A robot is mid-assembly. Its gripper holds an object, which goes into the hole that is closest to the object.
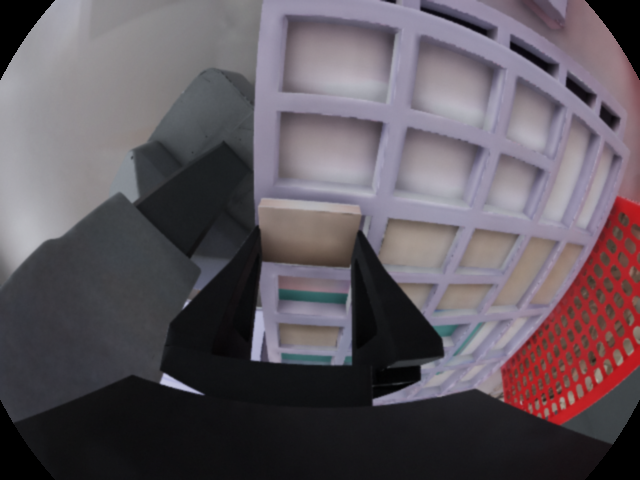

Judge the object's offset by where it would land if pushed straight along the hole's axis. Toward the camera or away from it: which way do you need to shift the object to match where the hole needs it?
Away

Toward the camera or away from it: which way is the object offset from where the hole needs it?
Toward

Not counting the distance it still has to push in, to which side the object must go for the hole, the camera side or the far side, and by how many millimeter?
To the far side, 10.7 mm.

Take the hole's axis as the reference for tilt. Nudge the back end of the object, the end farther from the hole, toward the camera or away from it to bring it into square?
Toward the camera

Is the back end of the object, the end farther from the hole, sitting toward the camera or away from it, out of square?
Away from it

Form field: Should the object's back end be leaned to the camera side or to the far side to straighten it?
The back end should be leaned 4° to the camera side.

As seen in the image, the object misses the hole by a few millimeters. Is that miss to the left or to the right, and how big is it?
To the left, 7.1 mm

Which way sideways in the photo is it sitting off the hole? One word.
left

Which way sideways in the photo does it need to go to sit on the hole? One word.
right
